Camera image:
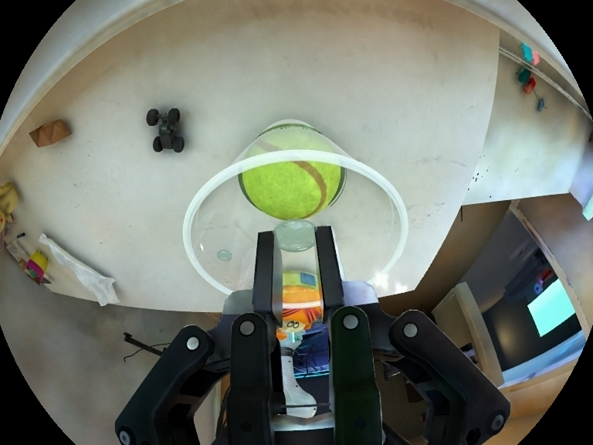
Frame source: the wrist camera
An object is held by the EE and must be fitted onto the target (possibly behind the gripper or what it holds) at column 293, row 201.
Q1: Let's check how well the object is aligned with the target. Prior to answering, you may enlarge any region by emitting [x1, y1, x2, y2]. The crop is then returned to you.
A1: [260, 150, 370, 260]
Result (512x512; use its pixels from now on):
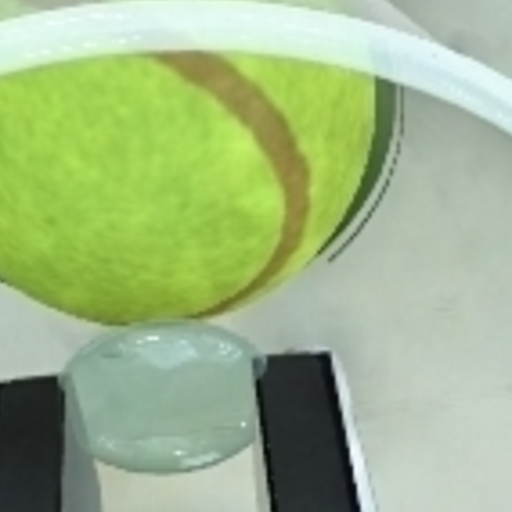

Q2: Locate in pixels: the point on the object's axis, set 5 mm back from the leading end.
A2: (167,418)

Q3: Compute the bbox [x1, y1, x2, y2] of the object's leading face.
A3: [60, 307, 269, 432]

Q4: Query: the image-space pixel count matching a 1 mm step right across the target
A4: 8.6

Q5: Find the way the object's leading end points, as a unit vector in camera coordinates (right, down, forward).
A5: [-0.05, -0.78, 0.62]

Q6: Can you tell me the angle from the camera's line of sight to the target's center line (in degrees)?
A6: 38°

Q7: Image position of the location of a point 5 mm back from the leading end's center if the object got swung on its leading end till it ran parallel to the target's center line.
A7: (167,413)

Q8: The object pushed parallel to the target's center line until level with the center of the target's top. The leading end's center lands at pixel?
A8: (152,213)

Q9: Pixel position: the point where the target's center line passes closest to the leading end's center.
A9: (168,401)

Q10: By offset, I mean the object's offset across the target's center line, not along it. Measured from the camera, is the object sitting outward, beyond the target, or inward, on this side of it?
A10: Inward

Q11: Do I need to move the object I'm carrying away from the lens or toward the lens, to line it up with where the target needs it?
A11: I need to move it away from the lens.

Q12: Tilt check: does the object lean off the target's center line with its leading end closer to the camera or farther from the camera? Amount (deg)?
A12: closer, 8°

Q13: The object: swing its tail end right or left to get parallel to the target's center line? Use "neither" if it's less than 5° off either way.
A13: neither
